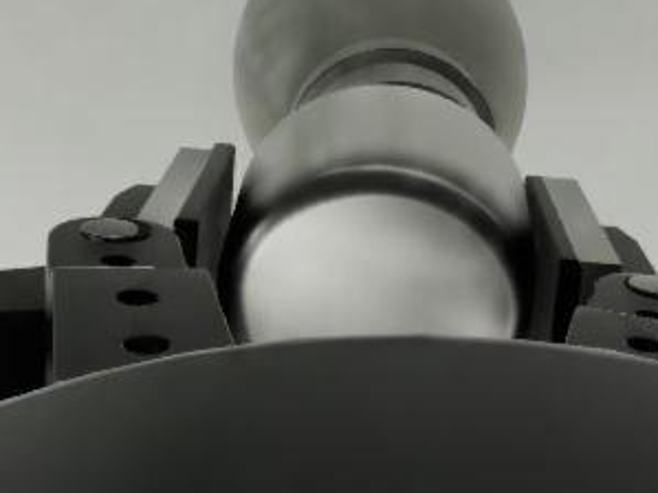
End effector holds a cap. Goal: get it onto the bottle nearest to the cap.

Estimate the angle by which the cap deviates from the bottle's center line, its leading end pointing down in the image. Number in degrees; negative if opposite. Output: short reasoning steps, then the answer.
Leading end at [383, 214]
20 mm back along its center line: [379, 287]
If it were straight, that would be at [387, 260]
The difference has a component of 28.1 px down in the image
At about 7.79 px/mm, that's 28.1 / 7.79 = 3.6 mm
Its tail end leans asin(3.6 / 20) = 10° that way, so its leading end points up in the image
Final answer: -10
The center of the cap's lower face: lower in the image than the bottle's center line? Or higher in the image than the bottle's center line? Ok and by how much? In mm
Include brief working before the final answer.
Leading end at [383, 214], bottle at [395, 181]
Gap along the axis ≈ 25.5 mm
Pushed straight on, it lands at [380, 168]
Its miss has a component of 13.6 px up in the image
Scale that way ≈ 6.2 px/mm
Offset = 13.6 / 6.2 = 2.2 mm
Final answer: Higher, 2.2 mm
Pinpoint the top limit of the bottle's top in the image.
[395, 79]
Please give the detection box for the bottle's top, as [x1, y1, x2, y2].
[293, 82, 496, 278]
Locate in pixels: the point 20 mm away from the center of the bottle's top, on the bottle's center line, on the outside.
[400, 218]
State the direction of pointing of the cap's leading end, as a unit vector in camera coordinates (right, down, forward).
[-0.02, -0.39, 0.92]
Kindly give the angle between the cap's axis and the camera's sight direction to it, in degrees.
27°
